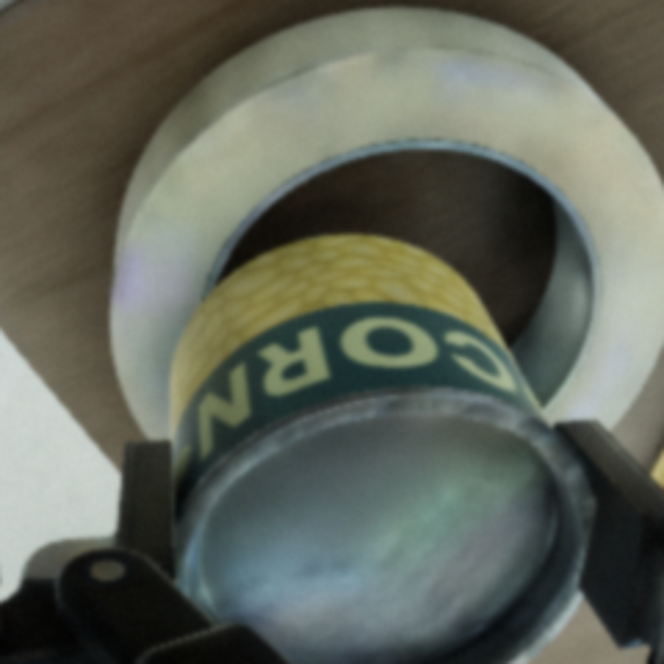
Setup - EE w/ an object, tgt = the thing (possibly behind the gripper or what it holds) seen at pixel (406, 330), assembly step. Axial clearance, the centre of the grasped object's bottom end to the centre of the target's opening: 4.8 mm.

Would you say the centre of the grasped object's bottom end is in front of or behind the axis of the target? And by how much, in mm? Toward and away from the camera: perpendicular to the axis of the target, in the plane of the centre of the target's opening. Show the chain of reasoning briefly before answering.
Leading end at [336, 385], target at [406, 330]
Gap along the axis ≈ 4.8 mm
Pushed straight in, it lands at [333, 371]
Its miss has a component of 20.0 px away from the viewer
Scale that way ≈ 4.17 px/mm
Offset = 20.0 / 4.17 = 4.8 mm
=> behind, 4.8 mm

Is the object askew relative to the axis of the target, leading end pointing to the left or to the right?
left

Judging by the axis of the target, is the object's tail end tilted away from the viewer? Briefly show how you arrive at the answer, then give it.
Leading end at [336, 385]
50 mm back along its center line: [380, 556]
If it were straight, that would be at [375, 576]
The difference has a component of 16.9 px toward the viewer
At about 4.35 px/mm, that's 16.9 / 4.35 = 3.9 mm
Its tail end leans asin(3.9 / 50) = 4° that way, so its leading end points away from the viewer
=> no

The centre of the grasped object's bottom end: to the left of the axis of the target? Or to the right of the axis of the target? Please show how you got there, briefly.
Leading end at [336, 385], target at [406, 330]
Gap along the axis ≈ 4.8 mm
Pushed straight in, it lands at [333, 371]
Its miss has a component of 80.9 px to the left
Scale that way ≈ 5.16 px/mm
Offset = 80.9 / 5.16 = 15.7 mm
=> left
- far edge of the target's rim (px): [439, 472]
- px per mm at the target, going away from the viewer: 4.2
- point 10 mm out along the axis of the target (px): [416, 360]
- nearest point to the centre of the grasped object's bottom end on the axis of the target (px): [410, 344]
